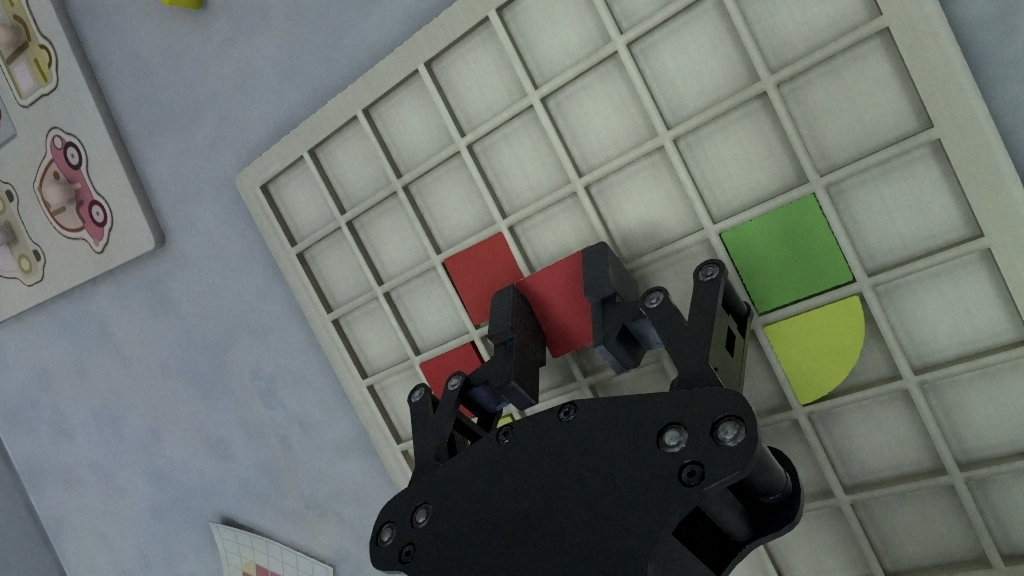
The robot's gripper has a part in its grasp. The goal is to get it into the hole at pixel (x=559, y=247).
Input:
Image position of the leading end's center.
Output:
(573, 301)

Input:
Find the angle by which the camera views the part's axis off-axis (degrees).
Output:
21°

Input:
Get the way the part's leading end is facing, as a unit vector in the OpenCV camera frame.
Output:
[0.37, -0.22, 0.91]

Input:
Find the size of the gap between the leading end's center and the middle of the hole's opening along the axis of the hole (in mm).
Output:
15 mm

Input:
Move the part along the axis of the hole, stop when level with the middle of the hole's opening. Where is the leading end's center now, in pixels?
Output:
(588, 288)

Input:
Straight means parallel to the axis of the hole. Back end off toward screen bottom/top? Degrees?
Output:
Toward screen top, 3°

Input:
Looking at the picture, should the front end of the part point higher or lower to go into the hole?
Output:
higher

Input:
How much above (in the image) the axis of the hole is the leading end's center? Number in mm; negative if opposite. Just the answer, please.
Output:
-12

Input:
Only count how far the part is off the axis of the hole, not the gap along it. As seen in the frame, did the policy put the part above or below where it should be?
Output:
Below

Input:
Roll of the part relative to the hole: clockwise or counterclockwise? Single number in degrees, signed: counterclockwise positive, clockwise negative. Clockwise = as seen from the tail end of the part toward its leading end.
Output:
1

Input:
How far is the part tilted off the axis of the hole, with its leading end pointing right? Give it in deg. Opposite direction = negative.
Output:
-2

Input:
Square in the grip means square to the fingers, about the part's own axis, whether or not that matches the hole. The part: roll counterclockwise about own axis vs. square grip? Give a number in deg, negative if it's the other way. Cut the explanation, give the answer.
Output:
1
